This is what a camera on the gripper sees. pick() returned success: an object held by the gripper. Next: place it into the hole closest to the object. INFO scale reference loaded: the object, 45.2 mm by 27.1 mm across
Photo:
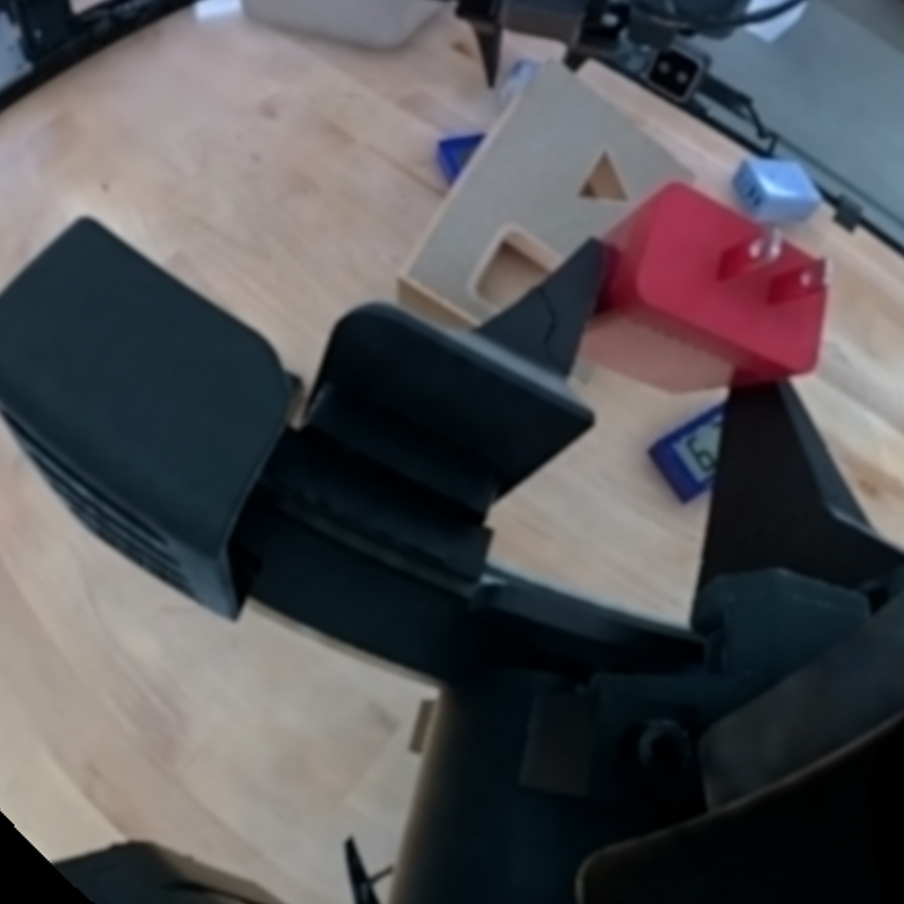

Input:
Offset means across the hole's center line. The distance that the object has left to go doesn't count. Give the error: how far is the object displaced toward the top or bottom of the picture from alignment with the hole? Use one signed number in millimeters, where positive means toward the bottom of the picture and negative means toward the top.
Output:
+8.6 mm
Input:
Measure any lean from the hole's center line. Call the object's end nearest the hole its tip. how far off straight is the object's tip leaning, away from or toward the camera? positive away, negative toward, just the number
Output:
+5°
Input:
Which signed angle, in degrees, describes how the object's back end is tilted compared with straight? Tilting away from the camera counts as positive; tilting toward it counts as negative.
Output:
-5°
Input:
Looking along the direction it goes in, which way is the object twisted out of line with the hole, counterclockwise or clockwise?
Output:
It's twisted 7° counterclockwise out of line.
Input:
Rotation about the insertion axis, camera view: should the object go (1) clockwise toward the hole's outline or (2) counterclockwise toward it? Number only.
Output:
1
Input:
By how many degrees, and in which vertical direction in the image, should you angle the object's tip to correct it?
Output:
14° up
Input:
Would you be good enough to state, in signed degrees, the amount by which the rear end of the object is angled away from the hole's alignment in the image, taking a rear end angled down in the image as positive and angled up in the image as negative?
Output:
-14°
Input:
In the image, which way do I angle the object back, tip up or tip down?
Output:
Tip up
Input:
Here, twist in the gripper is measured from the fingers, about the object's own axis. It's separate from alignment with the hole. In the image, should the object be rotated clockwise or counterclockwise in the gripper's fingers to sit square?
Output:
clockwise
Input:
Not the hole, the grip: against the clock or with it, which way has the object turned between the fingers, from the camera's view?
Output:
against
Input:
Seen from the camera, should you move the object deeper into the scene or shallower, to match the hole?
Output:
Shallower
